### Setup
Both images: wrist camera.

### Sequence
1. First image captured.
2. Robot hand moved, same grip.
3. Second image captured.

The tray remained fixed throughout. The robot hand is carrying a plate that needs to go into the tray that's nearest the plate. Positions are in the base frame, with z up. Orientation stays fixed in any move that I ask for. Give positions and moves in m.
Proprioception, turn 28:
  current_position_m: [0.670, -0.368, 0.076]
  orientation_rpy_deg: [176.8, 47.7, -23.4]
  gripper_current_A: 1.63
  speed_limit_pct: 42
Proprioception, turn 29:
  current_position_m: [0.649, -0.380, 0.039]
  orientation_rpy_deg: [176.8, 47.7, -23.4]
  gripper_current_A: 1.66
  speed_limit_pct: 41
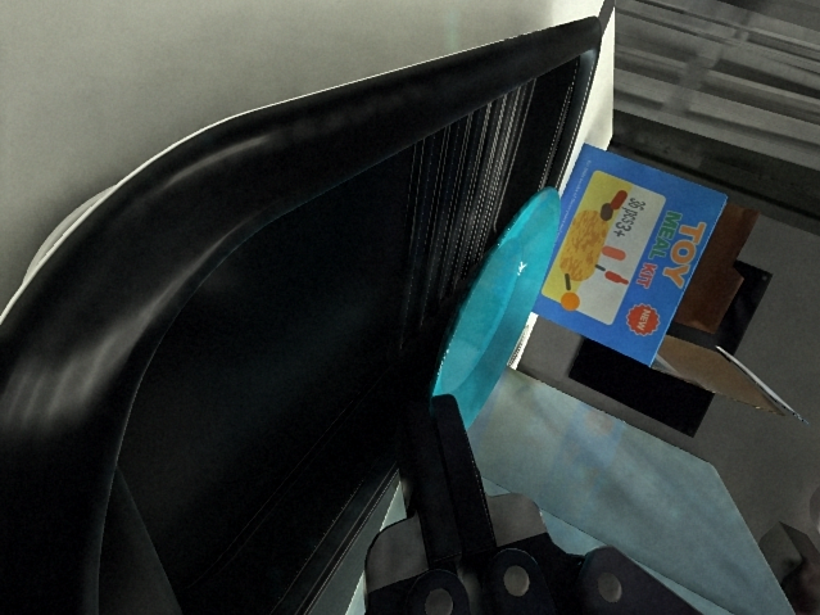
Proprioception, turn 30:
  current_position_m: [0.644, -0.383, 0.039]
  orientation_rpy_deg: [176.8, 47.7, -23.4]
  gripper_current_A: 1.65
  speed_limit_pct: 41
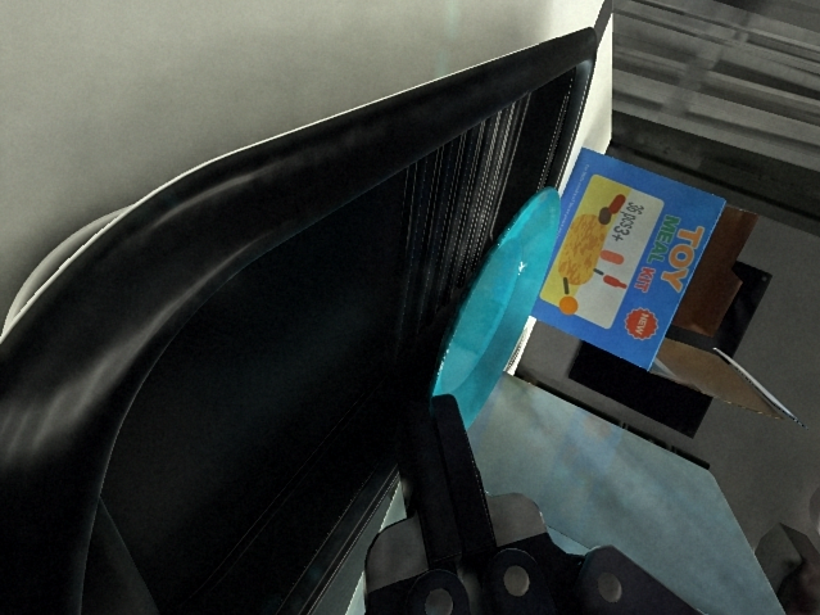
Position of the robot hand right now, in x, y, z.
[0.644, -0.383, 0.039]
